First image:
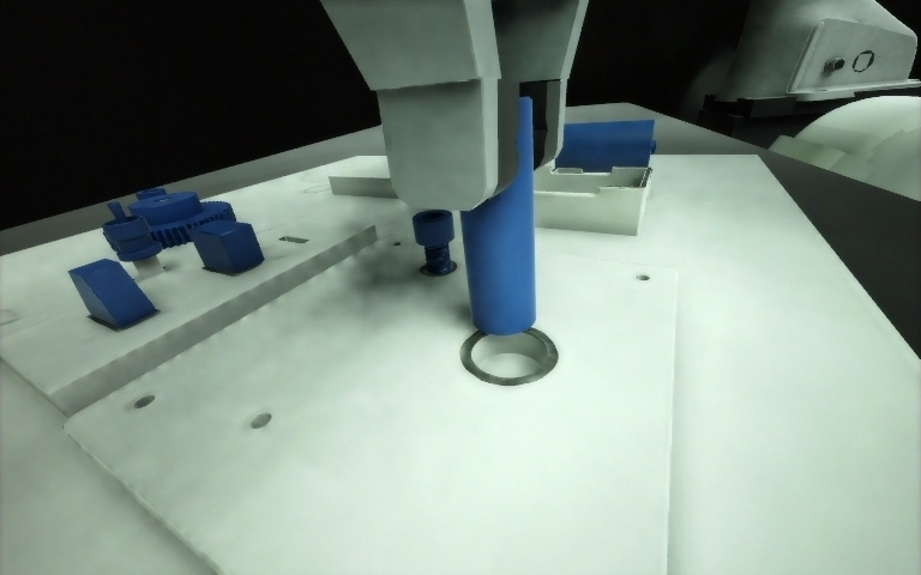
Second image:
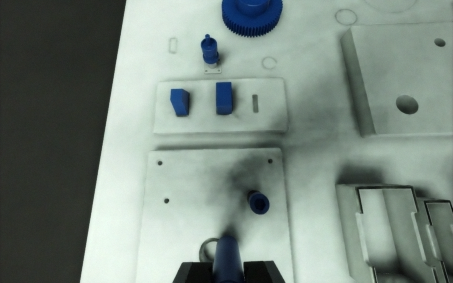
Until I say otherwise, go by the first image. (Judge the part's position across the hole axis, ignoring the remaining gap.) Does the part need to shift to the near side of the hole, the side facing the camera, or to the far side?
near
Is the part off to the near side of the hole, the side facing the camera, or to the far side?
far
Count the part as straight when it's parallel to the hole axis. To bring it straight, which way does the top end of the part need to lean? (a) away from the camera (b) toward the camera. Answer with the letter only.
b
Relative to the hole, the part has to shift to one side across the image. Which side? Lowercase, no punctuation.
right
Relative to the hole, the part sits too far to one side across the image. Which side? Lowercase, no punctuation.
left
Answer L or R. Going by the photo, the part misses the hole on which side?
L
